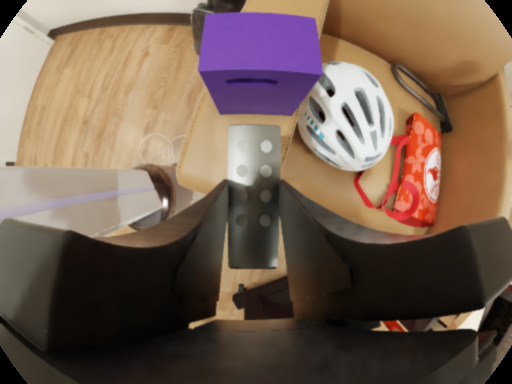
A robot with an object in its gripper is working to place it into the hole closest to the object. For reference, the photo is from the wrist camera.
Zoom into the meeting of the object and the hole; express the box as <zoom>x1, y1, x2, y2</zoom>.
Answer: <zoom>50, 50, 330, 330</zoom>
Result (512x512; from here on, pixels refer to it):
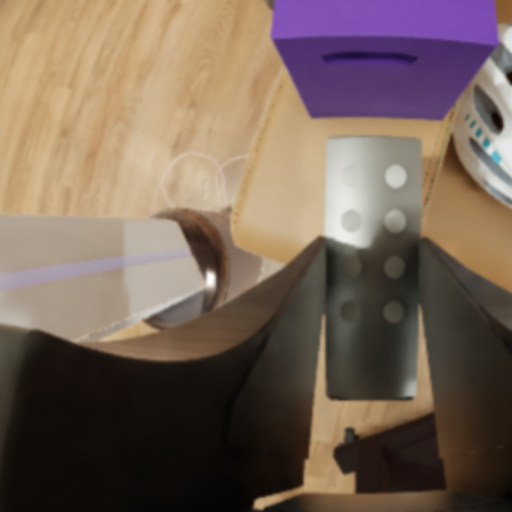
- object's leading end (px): (374, 138)
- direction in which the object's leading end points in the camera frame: [0.01, -1.00, -0.07]
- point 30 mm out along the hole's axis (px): (368, 139)
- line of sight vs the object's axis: 75°
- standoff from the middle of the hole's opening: 28.4 mm
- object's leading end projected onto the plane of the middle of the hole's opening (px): (375, 63)
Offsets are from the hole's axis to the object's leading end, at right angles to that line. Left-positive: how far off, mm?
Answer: -2.0 mm
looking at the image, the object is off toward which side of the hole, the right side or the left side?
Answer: the right side
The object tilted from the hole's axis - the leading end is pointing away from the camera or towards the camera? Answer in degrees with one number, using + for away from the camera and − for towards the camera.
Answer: 1
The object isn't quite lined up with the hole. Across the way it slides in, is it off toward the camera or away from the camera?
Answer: away
